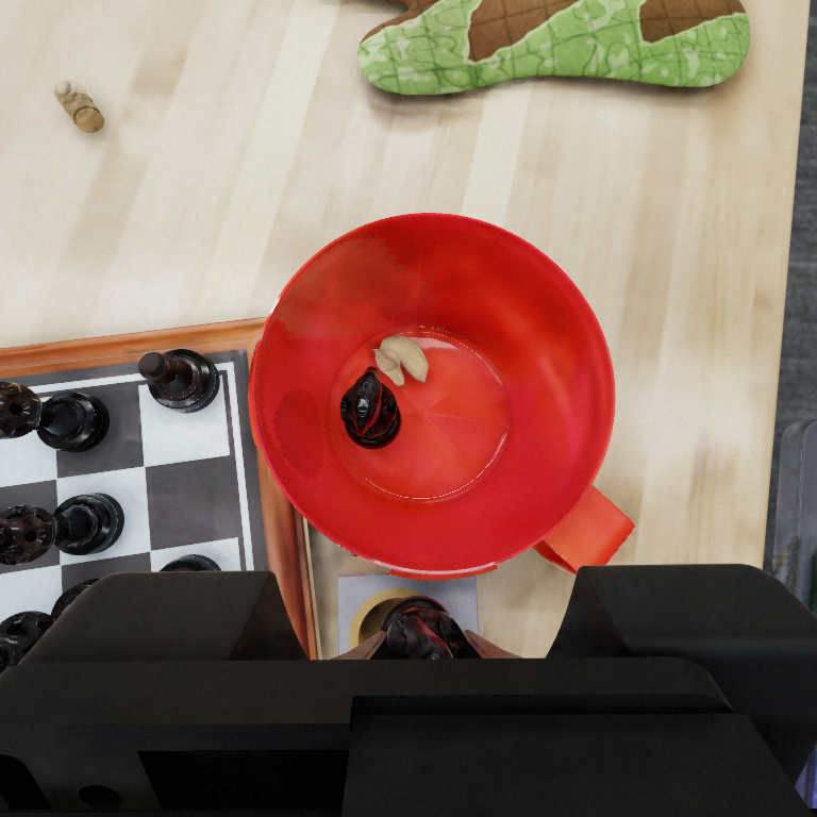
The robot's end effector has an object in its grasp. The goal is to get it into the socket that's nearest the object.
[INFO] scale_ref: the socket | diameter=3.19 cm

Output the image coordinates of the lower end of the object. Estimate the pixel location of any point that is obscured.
(417, 637)

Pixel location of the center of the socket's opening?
(397, 639)

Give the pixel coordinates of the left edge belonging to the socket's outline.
(358, 647)

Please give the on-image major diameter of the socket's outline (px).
84 px

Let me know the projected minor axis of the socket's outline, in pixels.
78 px

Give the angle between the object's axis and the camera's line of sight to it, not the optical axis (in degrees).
6 deg

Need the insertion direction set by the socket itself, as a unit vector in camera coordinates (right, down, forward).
[-0.06, 0.16, 0.99]

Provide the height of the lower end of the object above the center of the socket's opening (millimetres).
4 mm

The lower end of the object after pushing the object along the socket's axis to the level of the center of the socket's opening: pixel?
(416, 634)

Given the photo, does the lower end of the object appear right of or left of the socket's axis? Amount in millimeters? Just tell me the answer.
Right, 8 mm

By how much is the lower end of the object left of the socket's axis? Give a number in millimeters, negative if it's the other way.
-8

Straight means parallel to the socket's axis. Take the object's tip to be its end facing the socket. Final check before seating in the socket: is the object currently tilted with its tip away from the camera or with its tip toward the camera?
It is tilted with its tip 13° away from the camera.

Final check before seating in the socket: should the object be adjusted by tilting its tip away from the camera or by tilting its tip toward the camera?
It should be adjusted by tilting its tip 13° toward the camera.

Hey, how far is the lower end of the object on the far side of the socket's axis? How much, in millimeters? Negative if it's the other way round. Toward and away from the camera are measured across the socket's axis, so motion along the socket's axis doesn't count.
0

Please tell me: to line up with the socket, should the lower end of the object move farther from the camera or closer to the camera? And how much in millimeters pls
0 mm
